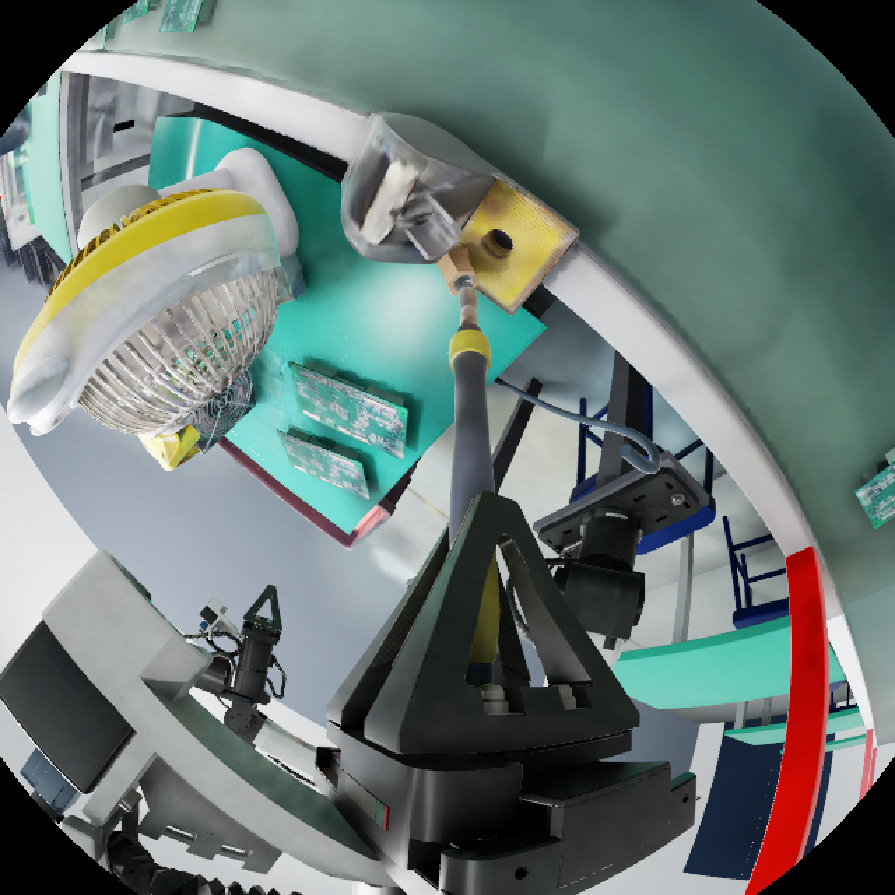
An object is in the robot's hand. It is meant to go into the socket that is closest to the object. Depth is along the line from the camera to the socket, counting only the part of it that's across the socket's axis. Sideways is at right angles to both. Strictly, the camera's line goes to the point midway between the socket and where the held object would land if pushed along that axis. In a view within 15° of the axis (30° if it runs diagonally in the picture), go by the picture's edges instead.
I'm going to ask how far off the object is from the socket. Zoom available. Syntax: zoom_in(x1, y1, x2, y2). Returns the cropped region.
zoom_in(400, 220, 540, 360)
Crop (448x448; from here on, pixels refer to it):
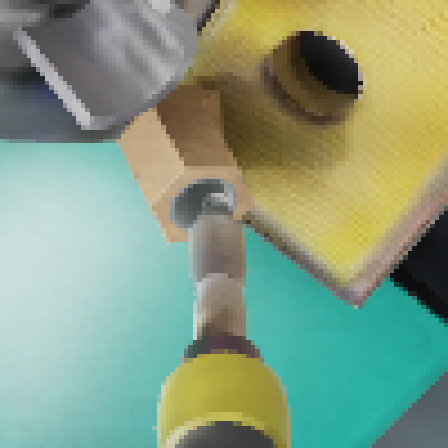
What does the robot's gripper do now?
Swing the object's rear end 12° to the right and 17° further from the camera, pivoting on its leading end. Shift the object 3 mm to the left and 1 mm further from the camera. Then push it straight in.
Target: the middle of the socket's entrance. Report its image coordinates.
(203, 205)
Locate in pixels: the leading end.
(216, 197)
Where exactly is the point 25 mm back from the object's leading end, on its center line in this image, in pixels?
(218, 259)
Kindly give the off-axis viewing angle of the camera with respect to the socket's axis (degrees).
43
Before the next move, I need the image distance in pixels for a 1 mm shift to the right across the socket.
5.0
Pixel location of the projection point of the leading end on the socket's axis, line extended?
(205, 208)
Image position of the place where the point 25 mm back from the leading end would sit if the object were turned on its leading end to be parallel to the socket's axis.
(259, 276)
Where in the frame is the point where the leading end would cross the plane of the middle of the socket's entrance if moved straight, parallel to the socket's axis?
(214, 194)
